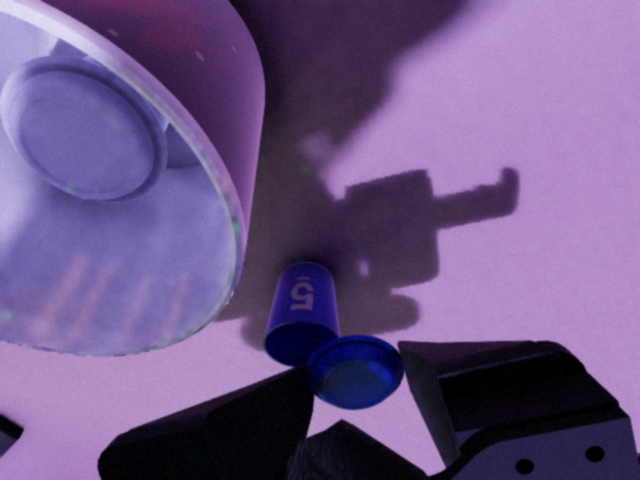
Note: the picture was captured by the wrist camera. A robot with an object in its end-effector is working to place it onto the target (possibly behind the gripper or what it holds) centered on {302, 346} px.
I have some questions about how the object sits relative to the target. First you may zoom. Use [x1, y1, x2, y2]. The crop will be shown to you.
[180, 190, 470, 480]
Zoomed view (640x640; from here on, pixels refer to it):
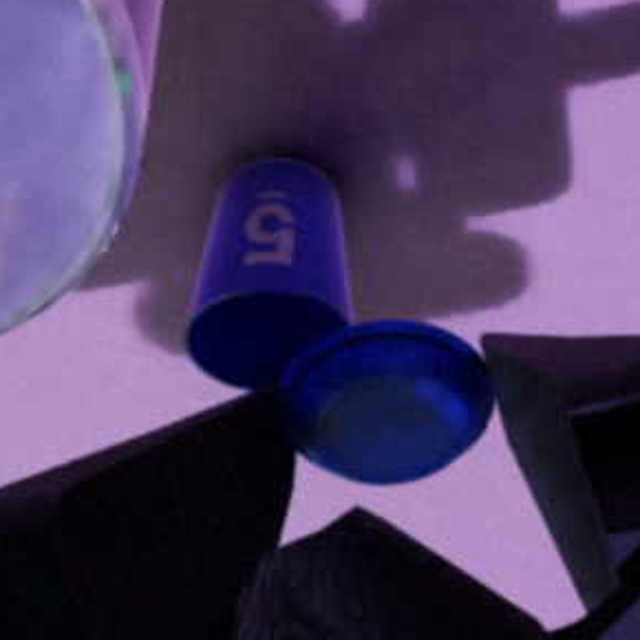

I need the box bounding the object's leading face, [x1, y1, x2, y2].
[277, 316, 493, 470]

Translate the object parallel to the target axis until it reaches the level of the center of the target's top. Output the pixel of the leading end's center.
(383, 368)

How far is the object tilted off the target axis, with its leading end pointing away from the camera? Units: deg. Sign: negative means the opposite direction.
11

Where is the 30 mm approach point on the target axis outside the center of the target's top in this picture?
(258, 510)

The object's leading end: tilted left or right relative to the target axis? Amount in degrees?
Left, 3°

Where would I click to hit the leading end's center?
(385, 397)

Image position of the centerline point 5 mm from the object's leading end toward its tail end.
(388, 420)

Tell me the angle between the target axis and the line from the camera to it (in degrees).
55°

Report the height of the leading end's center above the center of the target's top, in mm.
6.1 mm

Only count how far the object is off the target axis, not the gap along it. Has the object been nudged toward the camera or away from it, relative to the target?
Away from it

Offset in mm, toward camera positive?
-6.5 mm

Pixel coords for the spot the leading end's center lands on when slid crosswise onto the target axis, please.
(267, 374)
